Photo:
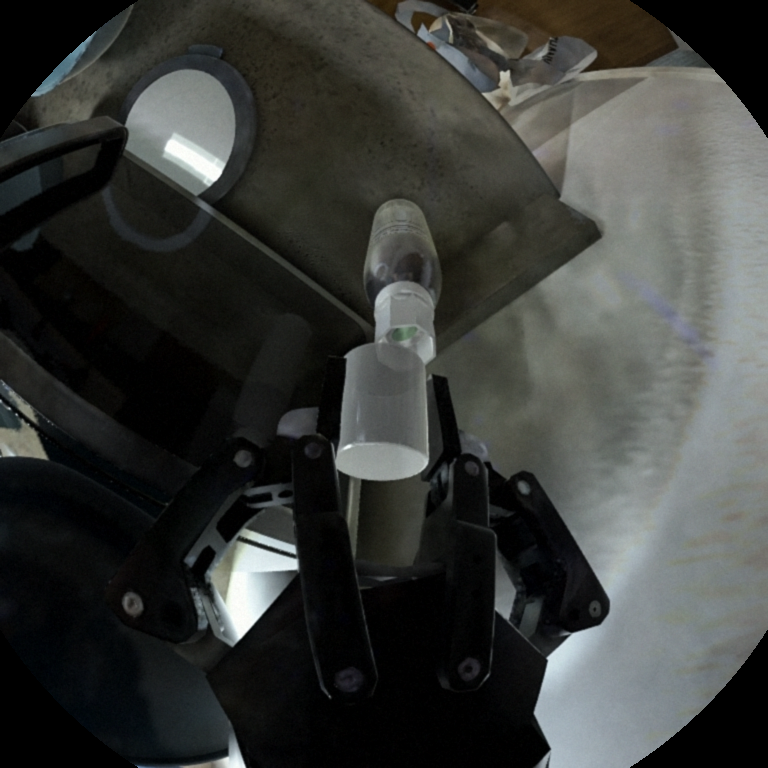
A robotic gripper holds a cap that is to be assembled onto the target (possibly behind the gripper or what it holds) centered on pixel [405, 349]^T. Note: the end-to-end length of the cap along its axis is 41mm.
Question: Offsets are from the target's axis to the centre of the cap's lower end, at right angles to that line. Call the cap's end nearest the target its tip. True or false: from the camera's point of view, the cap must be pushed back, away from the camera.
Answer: True
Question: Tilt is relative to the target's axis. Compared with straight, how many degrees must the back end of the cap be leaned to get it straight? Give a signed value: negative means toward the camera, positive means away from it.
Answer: -7°
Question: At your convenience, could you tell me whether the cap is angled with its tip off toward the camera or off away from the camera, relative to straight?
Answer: Toward
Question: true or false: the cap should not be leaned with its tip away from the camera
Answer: false
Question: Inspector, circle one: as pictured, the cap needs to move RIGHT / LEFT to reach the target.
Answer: Right
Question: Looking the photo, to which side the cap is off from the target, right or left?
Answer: Left
